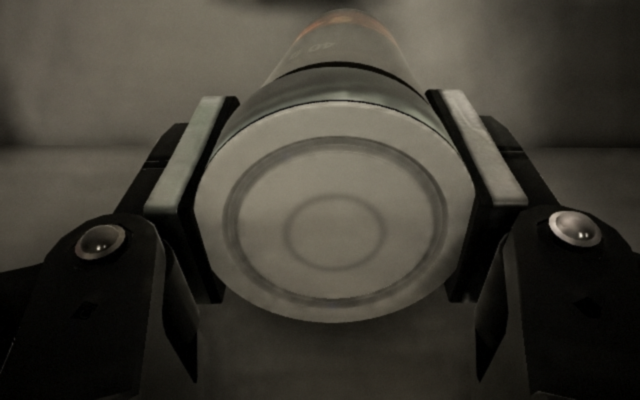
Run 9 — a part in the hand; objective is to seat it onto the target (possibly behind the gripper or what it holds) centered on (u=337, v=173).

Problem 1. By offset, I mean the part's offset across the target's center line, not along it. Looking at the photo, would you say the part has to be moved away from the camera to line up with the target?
Yes
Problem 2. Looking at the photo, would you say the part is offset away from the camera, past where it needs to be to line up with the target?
No
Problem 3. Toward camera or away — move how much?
1.0 mm away from the camera.
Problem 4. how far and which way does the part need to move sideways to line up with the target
0.7 mm right
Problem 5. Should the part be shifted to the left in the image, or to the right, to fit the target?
It should be shifted to the right.
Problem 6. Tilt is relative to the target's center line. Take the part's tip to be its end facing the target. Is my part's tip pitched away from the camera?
No.
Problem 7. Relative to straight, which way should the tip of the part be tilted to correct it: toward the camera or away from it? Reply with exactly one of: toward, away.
away
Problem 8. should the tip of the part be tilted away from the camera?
yes
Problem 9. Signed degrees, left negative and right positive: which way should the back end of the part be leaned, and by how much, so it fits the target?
-4°
